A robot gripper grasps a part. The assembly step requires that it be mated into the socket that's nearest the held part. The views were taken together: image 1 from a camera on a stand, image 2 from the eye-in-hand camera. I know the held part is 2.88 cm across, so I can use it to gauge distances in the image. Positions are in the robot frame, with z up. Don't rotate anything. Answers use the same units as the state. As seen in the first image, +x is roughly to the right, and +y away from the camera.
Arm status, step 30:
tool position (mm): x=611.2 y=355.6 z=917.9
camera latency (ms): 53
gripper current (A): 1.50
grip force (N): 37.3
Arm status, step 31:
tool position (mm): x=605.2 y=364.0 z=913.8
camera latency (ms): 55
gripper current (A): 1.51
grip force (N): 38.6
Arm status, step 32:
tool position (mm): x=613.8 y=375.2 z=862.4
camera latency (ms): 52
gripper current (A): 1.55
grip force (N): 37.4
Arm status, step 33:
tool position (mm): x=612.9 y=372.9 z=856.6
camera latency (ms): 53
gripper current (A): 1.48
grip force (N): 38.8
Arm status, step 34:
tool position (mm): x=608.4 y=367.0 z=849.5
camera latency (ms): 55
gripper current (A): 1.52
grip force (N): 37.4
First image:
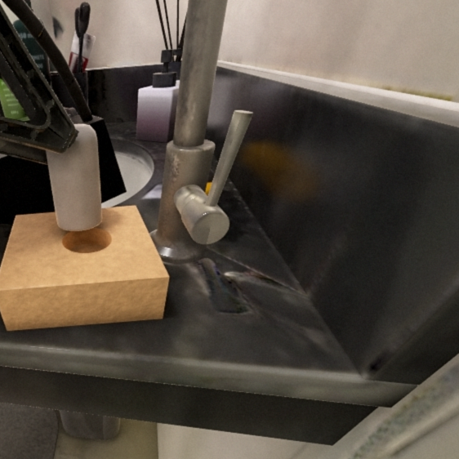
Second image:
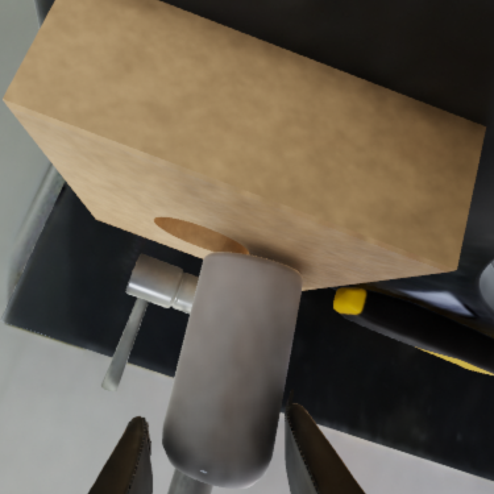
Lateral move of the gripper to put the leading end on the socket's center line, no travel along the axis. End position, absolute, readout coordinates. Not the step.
x=611.6 y=350.2 z=849.5
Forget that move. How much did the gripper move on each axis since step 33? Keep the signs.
x=-4.5 y=-5.9 z=-7.1
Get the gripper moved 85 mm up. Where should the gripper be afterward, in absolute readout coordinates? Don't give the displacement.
x=608.4 y=367.0 z=934.5
